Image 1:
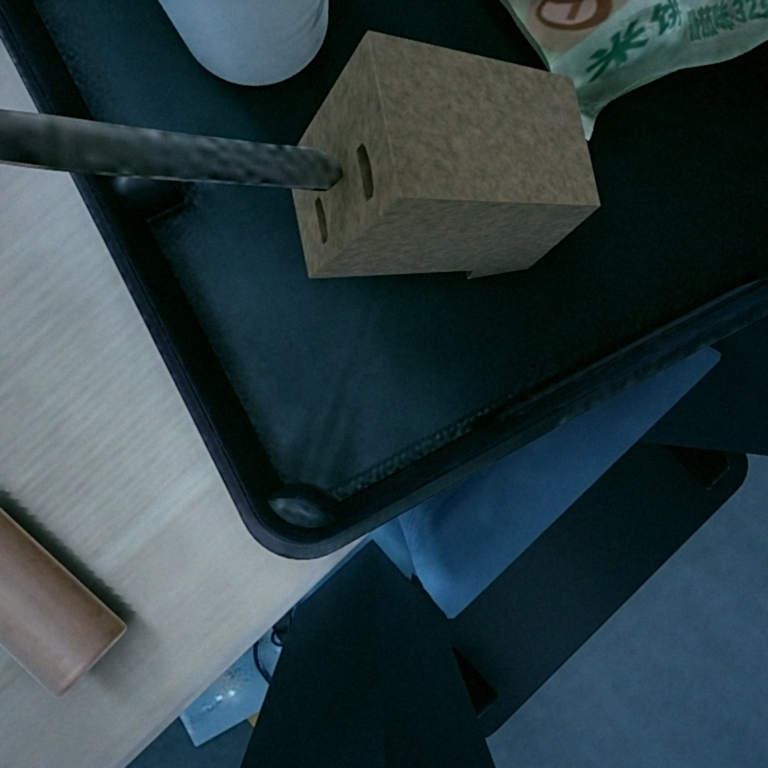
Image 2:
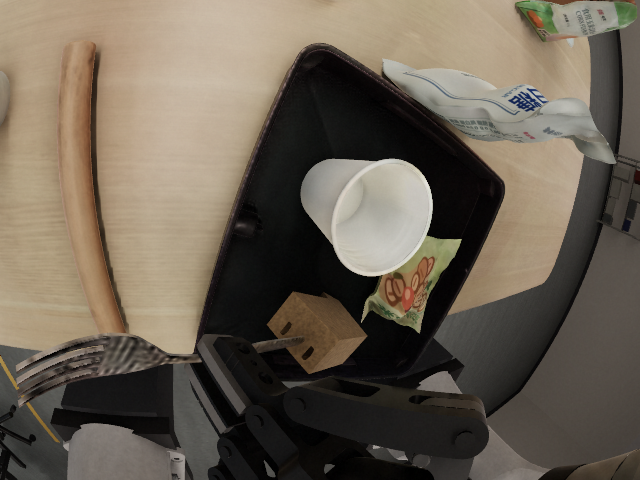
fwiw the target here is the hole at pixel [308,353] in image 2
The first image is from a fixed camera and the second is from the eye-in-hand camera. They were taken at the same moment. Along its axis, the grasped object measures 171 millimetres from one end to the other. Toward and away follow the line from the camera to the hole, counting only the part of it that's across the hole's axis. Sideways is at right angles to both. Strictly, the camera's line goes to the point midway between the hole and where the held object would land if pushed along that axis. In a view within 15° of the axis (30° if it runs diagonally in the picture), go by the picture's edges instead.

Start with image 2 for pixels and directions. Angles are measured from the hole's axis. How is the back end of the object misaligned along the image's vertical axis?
Tilted down
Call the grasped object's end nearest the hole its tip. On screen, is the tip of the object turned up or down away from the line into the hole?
up
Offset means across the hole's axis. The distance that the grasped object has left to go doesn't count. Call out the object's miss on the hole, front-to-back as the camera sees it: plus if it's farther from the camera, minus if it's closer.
+1.8 mm
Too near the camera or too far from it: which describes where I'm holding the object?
Too far from it.
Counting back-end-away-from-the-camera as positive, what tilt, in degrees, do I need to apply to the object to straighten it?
2 degrees
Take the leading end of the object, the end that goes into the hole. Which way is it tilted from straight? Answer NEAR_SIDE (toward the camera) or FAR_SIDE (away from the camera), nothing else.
FAR_SIDE
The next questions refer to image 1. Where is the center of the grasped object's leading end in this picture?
[340, 170]
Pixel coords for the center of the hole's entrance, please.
[365, 171]
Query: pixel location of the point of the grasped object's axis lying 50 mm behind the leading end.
[94, 145]
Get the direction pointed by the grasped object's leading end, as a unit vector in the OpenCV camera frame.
[0.82, -0.15, 0.56]
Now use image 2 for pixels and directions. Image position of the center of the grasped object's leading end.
[303, 340]
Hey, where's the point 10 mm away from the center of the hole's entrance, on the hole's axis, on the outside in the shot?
[300, 355]
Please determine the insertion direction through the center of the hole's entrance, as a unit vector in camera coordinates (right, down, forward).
[0.45, 0.27, 0.85]
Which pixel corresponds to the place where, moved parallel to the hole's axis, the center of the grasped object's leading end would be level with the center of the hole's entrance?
[304, 340]
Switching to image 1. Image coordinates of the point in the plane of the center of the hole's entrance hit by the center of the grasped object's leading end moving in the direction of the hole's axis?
[344, 171]
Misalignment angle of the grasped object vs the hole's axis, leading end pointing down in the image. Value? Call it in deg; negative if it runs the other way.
2
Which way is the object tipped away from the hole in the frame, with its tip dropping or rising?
dropping
